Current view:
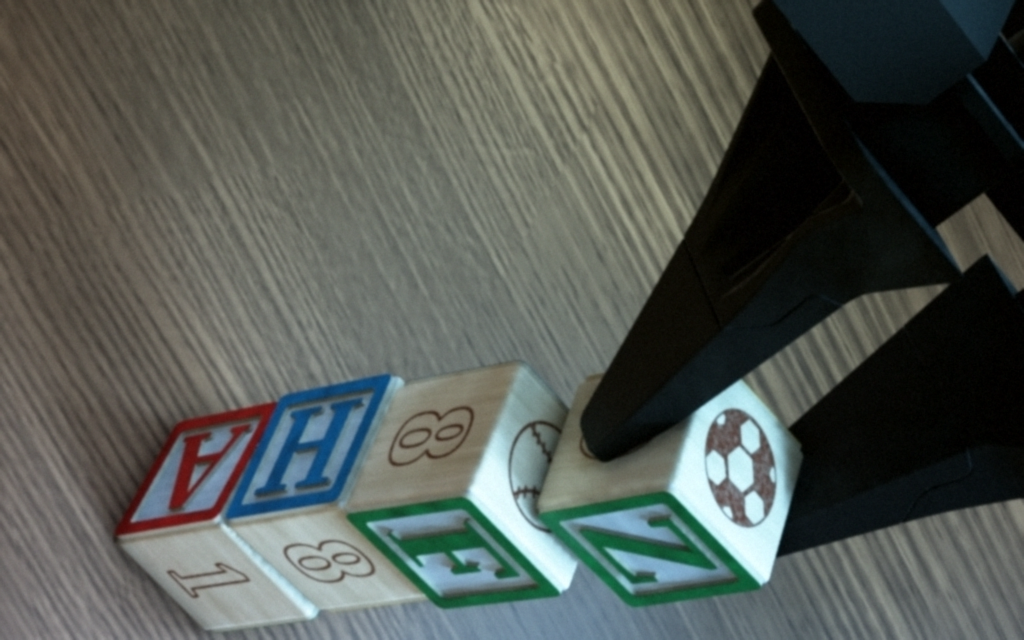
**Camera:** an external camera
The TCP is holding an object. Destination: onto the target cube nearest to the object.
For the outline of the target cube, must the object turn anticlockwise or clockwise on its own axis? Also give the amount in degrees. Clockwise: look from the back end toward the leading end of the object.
Clockwise, 1°

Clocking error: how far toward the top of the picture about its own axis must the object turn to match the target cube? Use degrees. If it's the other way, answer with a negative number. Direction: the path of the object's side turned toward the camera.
1

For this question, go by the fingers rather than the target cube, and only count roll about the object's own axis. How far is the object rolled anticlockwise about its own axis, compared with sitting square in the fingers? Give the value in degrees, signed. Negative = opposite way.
0

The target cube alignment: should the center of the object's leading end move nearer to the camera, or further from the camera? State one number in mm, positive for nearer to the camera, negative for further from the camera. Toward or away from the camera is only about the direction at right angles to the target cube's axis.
14

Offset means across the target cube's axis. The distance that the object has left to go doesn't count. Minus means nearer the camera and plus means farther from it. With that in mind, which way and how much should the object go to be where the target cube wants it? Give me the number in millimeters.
-14 mm

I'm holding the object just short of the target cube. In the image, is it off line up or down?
down

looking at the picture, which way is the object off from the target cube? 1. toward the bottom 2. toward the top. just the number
1

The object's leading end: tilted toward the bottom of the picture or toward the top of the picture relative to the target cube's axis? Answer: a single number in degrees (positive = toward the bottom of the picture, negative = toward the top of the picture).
1
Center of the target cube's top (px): (546, 476)
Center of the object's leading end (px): (604, 493)
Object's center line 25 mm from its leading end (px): (719, 472)
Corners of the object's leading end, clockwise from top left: (578, 376), (673, 473), (630, 610), (531, 513)
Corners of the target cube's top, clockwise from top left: (523, 355), (620, 459), (569, 597), (466, 494)
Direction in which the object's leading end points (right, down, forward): [-0.75, 0.18, 0.63]
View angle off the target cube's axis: 50°
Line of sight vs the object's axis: 52°
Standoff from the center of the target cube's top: 1 mm
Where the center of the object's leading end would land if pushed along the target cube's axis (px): (600, 493)
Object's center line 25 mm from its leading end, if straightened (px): (718, 474)
